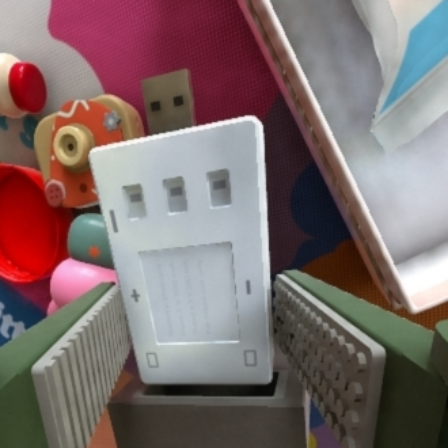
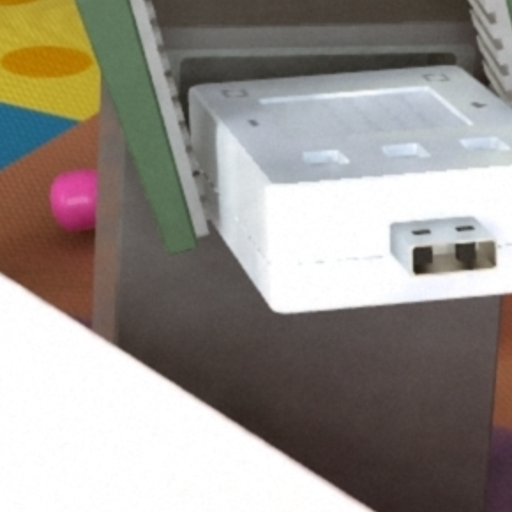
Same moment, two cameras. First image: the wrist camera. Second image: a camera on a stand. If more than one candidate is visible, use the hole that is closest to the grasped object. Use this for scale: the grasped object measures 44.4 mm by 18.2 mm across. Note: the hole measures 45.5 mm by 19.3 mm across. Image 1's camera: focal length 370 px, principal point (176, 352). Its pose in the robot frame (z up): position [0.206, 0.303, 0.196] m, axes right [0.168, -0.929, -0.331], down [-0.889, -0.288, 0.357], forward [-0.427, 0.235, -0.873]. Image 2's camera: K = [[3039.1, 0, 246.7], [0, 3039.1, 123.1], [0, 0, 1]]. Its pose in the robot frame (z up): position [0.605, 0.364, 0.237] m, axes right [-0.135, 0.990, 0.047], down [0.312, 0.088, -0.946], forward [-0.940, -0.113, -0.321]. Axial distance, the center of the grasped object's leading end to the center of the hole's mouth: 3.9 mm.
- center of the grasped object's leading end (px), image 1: (208, 371)
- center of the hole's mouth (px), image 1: (210, 383)
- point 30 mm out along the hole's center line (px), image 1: (197, 299)
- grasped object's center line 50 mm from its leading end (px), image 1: (187, 224)
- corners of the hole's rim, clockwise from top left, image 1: (160, 373), (279, 371), (273, 396), (140, 395)
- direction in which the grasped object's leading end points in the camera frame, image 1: [0.16, 0.88, 0.45]
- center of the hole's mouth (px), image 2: (316, 112)
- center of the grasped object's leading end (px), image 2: (325, 129)
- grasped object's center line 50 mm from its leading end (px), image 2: (393, 200)
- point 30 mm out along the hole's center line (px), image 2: (363, 175)
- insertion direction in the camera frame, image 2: [-0.21, -0.32, 0.92]
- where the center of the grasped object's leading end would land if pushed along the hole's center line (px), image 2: (319, 121)
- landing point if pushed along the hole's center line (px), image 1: (209, 381)
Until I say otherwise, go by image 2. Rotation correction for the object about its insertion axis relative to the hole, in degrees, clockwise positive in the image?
+4
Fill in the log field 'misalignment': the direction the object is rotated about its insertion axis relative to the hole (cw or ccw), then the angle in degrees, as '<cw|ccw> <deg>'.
ccw 4
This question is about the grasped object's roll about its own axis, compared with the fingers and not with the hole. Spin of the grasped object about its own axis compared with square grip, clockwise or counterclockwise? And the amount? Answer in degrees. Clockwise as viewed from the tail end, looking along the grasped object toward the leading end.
clockwise, 13 degrees
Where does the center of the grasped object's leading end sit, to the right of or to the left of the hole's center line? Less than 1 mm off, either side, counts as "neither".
neither
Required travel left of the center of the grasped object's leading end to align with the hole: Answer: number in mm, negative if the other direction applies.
1
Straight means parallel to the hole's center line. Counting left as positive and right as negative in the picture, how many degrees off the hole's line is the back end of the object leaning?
2°
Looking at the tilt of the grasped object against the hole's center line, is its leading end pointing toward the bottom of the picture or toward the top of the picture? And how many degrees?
down, 7 degrees
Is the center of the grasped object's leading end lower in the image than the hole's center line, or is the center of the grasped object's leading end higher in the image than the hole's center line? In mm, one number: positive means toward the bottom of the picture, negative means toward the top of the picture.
2
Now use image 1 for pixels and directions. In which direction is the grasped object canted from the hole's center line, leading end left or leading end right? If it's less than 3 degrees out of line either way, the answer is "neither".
neither
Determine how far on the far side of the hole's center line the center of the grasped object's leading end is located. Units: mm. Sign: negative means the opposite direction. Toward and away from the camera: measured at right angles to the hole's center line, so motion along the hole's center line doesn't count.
2
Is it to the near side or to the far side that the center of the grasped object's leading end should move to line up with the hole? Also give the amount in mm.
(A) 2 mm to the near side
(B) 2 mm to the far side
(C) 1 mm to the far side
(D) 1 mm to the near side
A
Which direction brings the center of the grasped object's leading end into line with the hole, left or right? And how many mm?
0 mm
